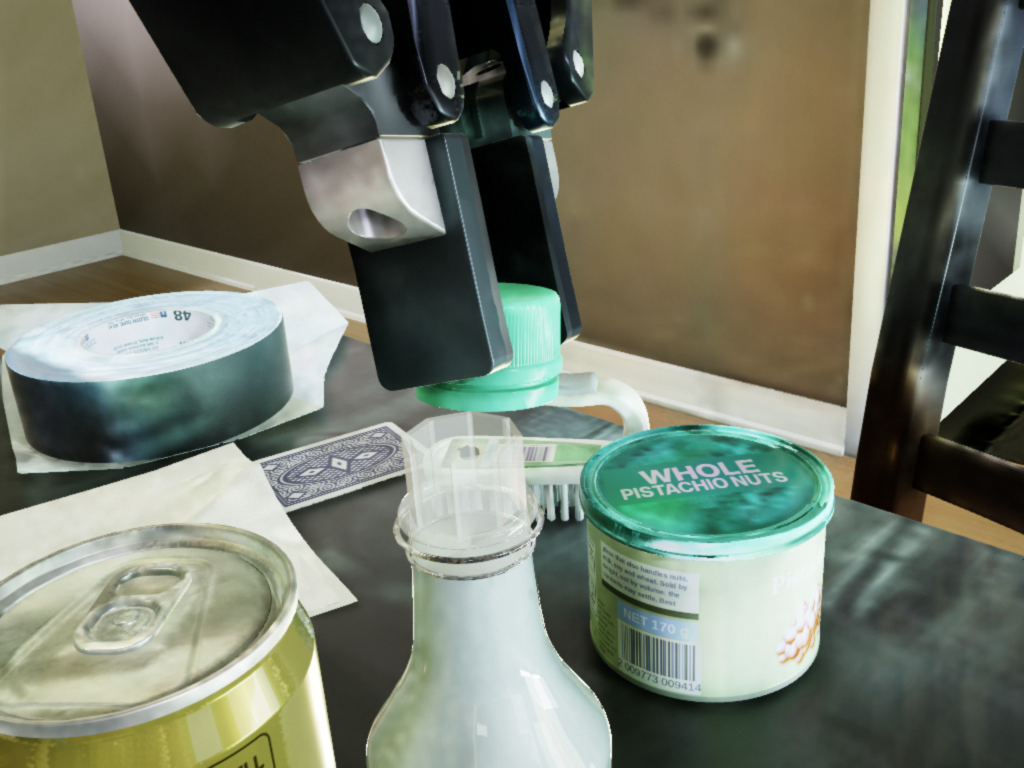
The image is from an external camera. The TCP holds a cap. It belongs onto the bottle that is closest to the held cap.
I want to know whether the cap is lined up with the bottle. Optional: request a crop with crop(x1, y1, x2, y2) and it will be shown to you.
crop(340, 270, 620, 550)
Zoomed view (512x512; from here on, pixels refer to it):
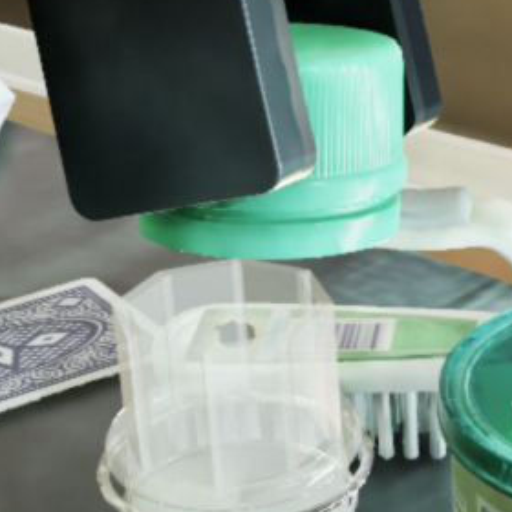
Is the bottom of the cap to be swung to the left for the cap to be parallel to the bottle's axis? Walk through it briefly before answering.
Bottom at (268, 227)
10 mm back along its center line: (268, 124)
If it were straight, that would be at (261, 129)
The difference has a component of 7.9 px to the right
At about 10.59 px/mm, that's 7.9 / 10.59 = 0.7 mm
Its rear end leans asin(0.7 / 10) = 4° that way, so its bottom points to the left
Answer: no
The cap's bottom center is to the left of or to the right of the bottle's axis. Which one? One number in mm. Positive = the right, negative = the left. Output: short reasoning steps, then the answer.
Bottom at (268, 227), bottle at (221, 303)
Gap along the axis ≈ 4.9 mm
Pushed straight on, it lands at (272, 273)
Its miss has a component of 53.0 px to the right
Scale that way ≈ 10.47 px/mm
Offset = 53.0 / 10.47 = 5.1 mm
Answer: 5.1
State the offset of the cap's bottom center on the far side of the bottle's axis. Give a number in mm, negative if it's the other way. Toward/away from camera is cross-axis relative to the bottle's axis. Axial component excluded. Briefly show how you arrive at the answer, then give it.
Bottom at (268, 227), bottle at (221, 303)
Gap along the axis ≈ 4.9 mm
Pushed straight on, it lands at (272, 273)
Its miss has a component of 25.1 px further from the camera
Scale that way ≈ 4.38 px/mm
Offset = 25.1 / 4.38 = 5.7 mm
Answer: 5.7
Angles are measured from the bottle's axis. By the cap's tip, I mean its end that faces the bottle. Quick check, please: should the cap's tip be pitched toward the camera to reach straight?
No
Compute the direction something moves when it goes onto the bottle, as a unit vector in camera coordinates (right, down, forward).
[0.06, 0.92, 0.38]
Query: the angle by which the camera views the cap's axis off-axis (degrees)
76 deg
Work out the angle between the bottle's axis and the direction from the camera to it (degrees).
65 deg
